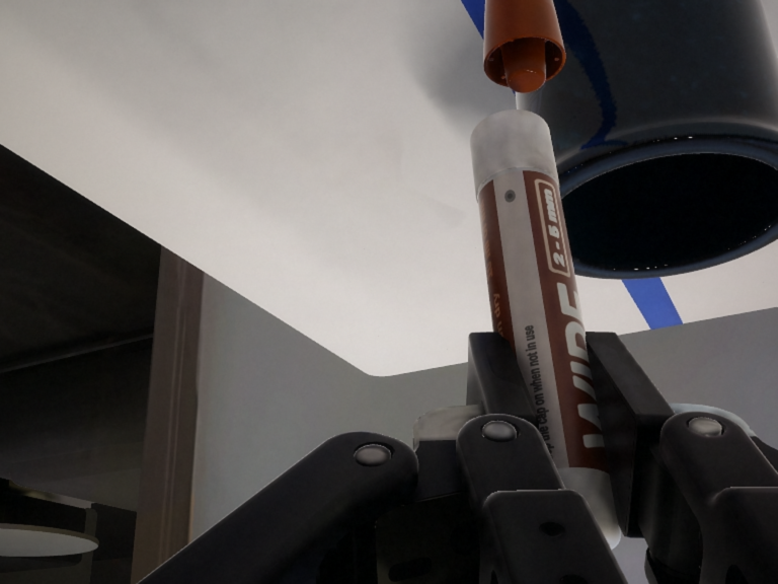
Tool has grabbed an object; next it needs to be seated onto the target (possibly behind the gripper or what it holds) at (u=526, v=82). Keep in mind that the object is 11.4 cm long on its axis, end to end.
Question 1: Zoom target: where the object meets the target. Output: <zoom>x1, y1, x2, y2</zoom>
<zoom>350, 70, 600, 320</zoom>
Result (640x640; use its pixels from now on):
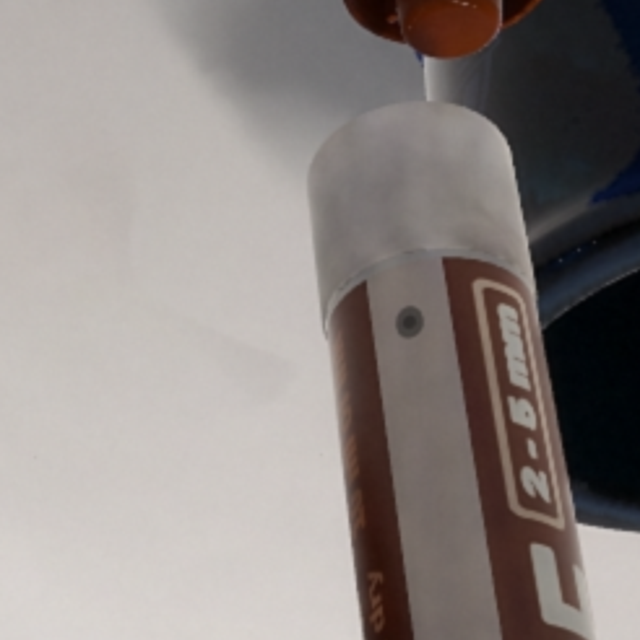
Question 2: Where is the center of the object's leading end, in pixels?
(407, 171)
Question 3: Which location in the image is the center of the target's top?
(452, 33)
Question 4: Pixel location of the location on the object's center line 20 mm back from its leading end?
(435, 352)
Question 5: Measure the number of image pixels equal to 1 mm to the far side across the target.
7.0
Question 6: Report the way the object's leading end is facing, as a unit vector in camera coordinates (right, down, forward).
[-0.04, -0.84, 0.54]
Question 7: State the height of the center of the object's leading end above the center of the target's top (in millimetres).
12.0
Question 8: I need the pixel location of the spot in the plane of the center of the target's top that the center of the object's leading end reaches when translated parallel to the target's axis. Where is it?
(397, 59)
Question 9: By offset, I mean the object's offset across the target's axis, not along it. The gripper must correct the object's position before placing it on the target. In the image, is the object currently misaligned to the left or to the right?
To the left
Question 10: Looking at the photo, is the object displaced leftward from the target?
Yes
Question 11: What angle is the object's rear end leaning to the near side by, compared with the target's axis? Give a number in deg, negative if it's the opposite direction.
8
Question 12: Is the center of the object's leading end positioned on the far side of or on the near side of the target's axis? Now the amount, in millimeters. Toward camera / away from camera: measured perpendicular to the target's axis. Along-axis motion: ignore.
2.8 mm to the far side
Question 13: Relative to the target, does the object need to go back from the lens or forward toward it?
Forward toward the lens, 2.8 mm.
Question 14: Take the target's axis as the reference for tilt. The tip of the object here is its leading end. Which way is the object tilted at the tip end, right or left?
Left
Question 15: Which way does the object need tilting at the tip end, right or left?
Right
